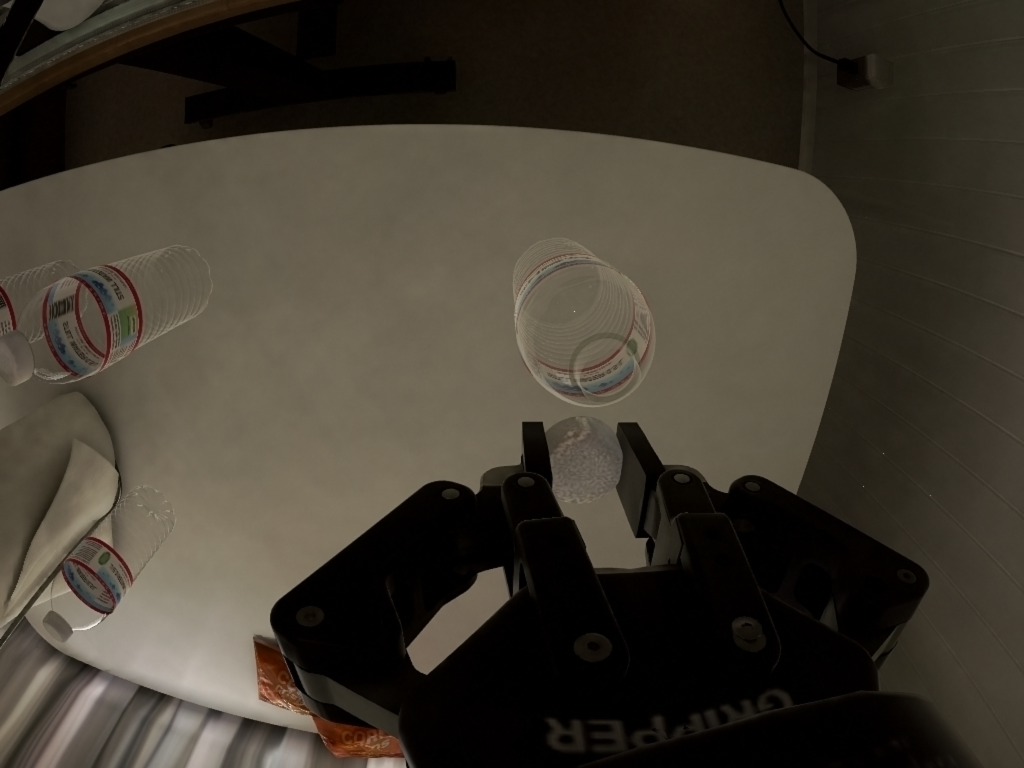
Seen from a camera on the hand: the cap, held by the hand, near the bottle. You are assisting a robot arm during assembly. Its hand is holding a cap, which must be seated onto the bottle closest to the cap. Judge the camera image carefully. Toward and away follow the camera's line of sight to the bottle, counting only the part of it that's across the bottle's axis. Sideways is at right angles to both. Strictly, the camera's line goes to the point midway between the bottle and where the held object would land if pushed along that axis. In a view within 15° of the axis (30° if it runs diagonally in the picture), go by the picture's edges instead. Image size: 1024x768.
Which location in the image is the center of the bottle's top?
(610, 378)
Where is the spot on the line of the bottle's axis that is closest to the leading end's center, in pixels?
(621, 397)
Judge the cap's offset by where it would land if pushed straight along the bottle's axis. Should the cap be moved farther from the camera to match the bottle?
No
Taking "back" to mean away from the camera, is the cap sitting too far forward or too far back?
too far back
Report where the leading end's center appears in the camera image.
(577, 452)
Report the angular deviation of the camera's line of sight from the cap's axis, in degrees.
32.1
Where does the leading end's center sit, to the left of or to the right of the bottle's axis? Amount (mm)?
20 mm left
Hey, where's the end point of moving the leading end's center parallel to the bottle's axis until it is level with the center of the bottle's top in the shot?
(571, 429)
